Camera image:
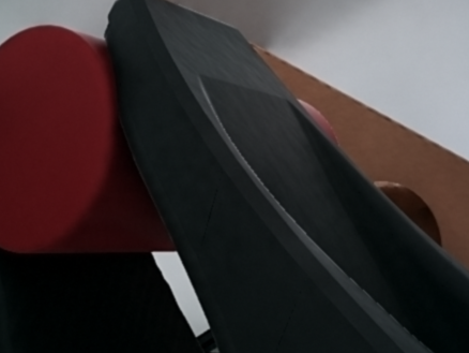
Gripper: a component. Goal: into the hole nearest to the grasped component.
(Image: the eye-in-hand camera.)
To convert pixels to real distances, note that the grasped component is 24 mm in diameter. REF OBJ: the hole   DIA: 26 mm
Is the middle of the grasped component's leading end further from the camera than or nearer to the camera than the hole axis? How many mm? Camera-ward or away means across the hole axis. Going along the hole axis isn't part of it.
2.2 mm further
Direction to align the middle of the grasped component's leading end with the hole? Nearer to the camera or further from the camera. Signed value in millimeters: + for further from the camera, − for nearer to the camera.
-2.2
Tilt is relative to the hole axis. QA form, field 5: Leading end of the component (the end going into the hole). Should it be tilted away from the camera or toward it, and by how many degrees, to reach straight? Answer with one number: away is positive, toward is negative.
-4°
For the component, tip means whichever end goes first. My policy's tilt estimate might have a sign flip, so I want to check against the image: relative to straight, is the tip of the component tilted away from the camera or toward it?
The tip is tilted away from the camera.
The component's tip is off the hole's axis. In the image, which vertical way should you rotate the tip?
Down
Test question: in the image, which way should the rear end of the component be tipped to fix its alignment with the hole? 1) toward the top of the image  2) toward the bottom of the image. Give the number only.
1
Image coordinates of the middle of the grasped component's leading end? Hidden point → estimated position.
(275, 172)
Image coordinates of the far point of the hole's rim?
(320, 232)
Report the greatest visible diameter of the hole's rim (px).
140
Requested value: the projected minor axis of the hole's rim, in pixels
124
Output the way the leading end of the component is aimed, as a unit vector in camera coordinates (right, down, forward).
[0.55, 0.15, 0.82]
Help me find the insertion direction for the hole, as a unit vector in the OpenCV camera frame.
[0.58, 0.25, 0.77]
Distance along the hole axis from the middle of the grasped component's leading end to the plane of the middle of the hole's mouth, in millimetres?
34.1 mm
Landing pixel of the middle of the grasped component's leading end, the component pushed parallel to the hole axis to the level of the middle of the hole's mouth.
(376, 205)
